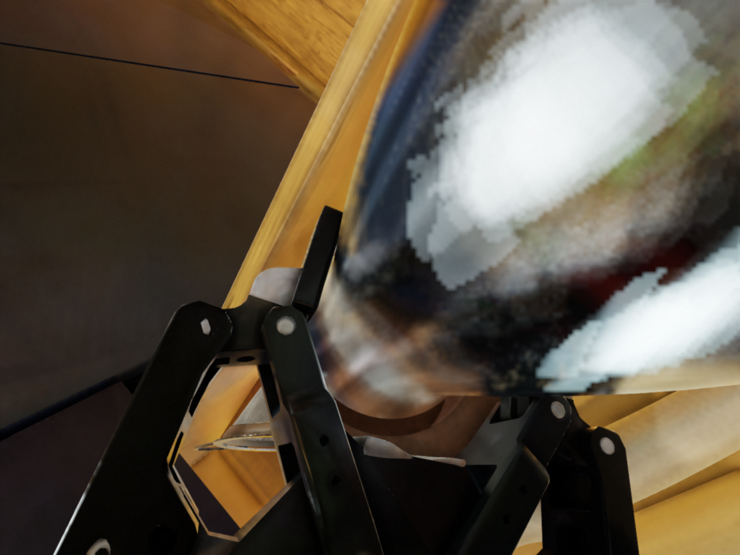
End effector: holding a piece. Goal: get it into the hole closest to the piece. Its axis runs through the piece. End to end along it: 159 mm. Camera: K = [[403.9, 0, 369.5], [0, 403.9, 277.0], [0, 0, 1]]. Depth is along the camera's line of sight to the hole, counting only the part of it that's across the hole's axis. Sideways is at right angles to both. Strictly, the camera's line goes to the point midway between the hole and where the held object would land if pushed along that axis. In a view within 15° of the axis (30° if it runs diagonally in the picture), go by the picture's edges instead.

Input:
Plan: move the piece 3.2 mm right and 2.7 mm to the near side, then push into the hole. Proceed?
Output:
No. Tilt the piece's back end 11° left and 4° to the far side, pivoting on its leading end. Then make that move, and guide it straight in.
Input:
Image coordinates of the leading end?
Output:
(390,323)
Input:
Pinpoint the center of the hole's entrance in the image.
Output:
(389,342)
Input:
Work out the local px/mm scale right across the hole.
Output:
2.3
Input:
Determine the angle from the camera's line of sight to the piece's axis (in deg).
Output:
25
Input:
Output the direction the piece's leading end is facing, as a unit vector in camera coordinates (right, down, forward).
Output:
[-0.29, 0.37, 0.88]
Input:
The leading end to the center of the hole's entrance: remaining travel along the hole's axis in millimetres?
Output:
11.8 mm
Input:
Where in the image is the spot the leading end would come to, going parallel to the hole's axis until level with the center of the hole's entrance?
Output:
(385,334)
